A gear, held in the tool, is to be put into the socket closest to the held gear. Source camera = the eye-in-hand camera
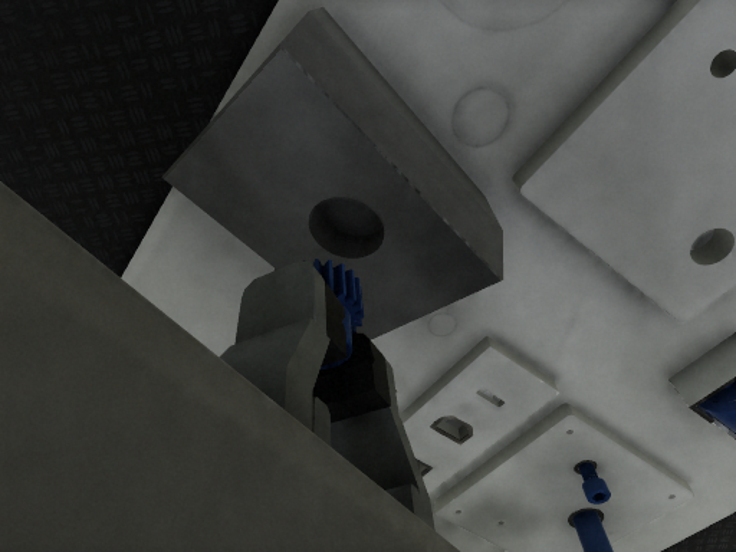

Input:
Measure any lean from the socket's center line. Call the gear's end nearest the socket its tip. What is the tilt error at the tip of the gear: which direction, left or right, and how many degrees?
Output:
Left, 15°
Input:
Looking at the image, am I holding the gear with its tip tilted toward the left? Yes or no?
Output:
Yes
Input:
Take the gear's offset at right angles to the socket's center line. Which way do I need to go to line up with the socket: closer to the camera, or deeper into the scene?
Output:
Deeper into the scene.
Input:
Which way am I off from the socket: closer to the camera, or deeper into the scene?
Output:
Closer to the camera.
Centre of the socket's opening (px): [346, 229]
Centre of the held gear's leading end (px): [319, 289]
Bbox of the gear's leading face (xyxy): [276, 258, 360, 315]
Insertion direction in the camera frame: [0.19, -0.69, 0.70]
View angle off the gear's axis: 47°
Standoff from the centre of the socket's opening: 32.7 mm
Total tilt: 15°
